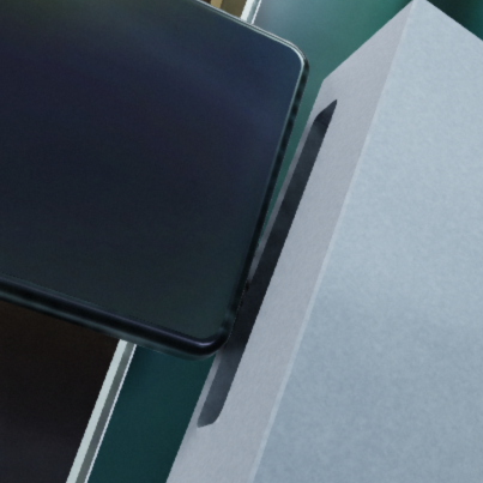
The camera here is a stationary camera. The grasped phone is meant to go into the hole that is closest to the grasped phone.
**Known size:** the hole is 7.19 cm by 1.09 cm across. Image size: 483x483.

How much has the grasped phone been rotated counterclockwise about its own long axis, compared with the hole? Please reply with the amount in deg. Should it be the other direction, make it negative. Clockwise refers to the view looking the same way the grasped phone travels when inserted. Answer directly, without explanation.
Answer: -1
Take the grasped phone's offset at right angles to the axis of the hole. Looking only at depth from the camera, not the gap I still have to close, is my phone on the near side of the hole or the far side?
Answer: It's on the far side.
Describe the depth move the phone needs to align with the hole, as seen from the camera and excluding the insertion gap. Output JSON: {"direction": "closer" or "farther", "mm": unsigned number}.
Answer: {"direction": "closer", "mm": 8.0}
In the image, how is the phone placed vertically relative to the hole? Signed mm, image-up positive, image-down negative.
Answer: +8.0 mm
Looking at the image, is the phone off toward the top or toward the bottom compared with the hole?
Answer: It's off toward the top of the image.
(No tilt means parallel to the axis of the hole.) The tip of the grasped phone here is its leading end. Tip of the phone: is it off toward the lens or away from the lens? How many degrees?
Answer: Toward the lens, 5°
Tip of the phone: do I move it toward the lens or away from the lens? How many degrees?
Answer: Away from the lens, 5°
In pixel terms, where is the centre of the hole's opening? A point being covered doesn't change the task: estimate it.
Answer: (272, 249)
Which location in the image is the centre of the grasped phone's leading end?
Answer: (268, 200)
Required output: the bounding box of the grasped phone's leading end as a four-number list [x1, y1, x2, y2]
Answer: [214, 58, 316, 361]
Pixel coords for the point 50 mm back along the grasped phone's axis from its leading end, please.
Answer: (14, 99)
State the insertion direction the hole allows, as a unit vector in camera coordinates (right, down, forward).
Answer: [0.80, 0.46, 0.38]
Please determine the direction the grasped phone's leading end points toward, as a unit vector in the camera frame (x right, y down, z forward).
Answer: [0.88, 0.36, 0.30]
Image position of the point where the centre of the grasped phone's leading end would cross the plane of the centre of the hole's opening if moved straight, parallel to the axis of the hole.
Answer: (282, 208)
